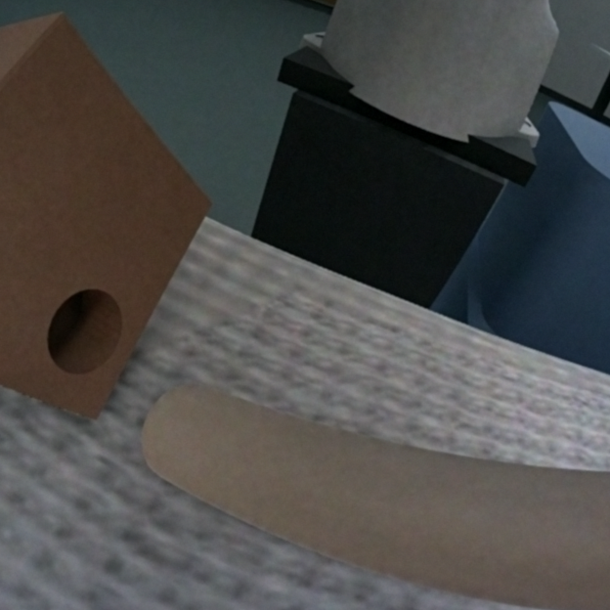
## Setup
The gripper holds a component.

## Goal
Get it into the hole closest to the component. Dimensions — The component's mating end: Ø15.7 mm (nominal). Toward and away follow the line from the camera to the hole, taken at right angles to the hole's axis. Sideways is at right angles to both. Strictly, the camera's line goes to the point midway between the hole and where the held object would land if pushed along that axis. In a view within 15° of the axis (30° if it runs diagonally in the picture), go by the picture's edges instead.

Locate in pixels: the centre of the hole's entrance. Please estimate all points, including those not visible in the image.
(86, 332)
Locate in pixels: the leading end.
(175, 427)
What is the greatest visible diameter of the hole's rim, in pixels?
89 px
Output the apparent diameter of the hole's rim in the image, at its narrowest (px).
70 px
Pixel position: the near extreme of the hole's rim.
(56, 310)
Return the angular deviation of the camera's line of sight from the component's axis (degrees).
49°
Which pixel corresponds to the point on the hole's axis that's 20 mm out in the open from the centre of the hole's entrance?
(163, 379)
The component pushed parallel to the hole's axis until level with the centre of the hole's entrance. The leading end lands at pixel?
(74, 360)
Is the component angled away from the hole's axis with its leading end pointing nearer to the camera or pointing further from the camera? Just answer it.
further
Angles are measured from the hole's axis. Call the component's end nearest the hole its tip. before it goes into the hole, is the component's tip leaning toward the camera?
no
